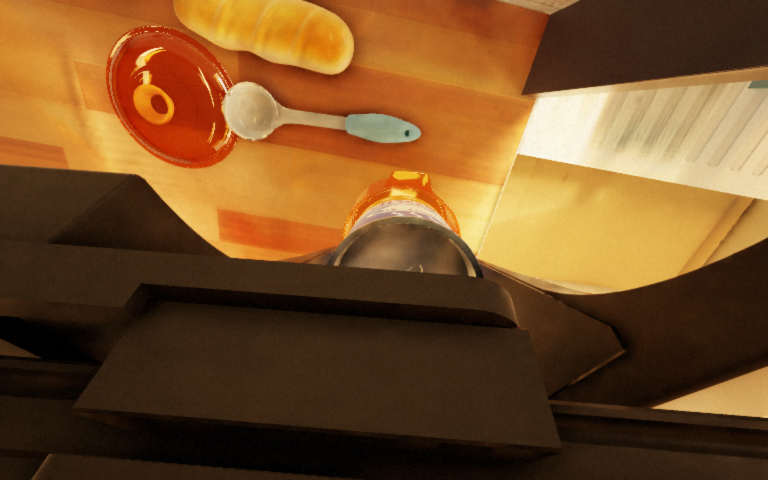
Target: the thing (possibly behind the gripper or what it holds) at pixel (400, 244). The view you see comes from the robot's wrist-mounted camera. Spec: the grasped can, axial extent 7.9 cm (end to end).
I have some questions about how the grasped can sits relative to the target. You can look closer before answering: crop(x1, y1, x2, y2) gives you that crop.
crop(280, 80, 530, 330)
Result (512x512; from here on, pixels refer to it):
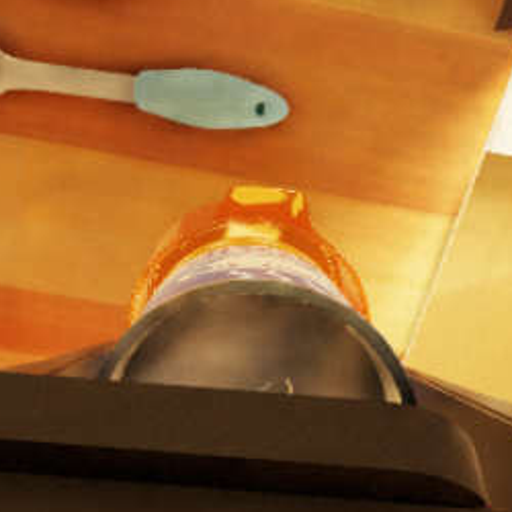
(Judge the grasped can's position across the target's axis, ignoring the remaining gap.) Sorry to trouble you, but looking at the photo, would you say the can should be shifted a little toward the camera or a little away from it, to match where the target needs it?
away
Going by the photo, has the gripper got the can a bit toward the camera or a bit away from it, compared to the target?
A bit toward the camera, 5.5 mm.
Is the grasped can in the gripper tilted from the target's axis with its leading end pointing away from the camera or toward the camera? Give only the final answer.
away
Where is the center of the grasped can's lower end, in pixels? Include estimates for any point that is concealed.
(245, 335)
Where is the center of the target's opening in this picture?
(247, 337)
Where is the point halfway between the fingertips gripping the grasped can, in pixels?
(246, 365)
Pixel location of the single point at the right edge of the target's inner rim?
(365, 326)
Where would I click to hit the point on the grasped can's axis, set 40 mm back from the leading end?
(247, 377)
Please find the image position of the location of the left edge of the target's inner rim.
(132, 347)
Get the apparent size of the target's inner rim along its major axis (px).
233 px
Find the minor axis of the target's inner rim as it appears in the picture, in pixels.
205 px
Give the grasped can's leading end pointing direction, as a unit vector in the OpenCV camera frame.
[0.04, -0.27, 0.96]
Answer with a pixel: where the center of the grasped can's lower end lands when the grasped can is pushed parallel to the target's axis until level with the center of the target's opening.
(244, 323)
